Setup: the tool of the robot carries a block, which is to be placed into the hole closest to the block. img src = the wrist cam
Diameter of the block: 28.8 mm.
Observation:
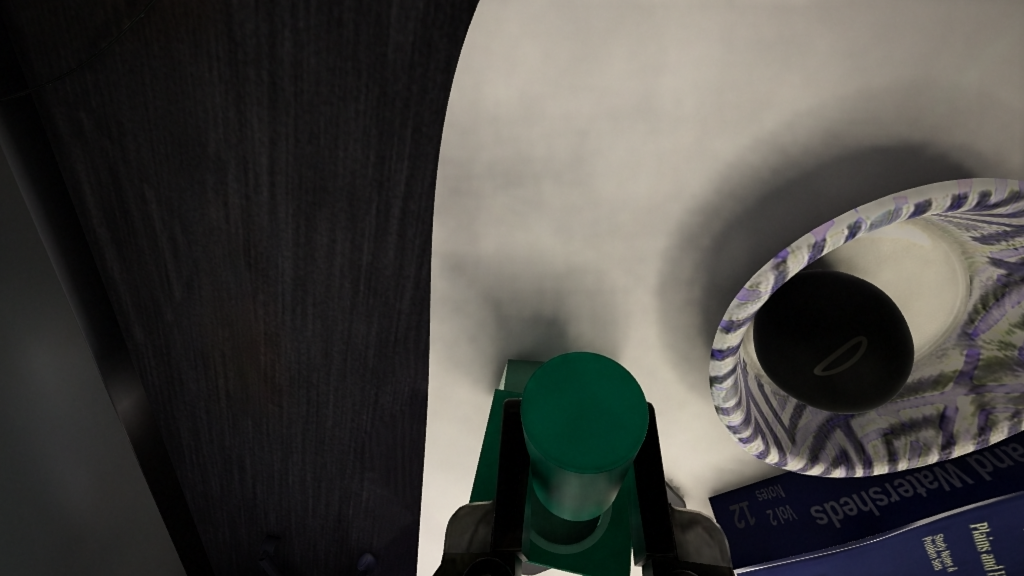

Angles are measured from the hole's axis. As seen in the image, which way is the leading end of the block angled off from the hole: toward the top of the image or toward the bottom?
bottom
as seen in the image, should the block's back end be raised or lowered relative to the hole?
it should be lowered.
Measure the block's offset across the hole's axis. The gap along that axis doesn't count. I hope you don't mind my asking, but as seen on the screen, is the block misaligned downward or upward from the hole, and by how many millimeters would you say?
Upward, 3.2 mm
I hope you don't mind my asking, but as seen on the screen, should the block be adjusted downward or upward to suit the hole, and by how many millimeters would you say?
Downward, 3.2 mm
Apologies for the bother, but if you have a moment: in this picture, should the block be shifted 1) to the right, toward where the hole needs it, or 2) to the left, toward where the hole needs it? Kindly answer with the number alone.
2
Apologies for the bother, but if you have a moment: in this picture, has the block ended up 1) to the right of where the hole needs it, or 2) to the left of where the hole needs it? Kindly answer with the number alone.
1
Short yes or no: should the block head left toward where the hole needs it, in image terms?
Yes
